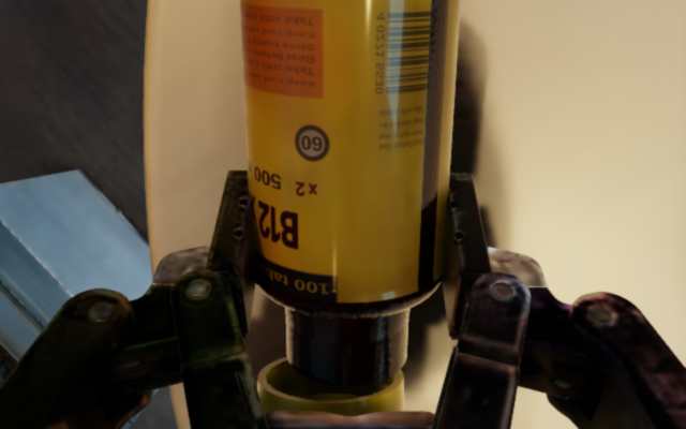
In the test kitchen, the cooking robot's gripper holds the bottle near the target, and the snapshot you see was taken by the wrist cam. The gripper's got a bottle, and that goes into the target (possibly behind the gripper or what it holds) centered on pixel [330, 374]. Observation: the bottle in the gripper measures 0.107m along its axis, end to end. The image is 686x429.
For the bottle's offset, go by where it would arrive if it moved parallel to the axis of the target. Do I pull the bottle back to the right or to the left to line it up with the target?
left

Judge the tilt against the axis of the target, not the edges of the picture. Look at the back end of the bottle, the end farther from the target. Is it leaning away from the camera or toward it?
Toward it

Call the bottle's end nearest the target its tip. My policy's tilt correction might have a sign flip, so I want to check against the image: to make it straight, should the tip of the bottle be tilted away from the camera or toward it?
The tip should be tilted toward the camera.
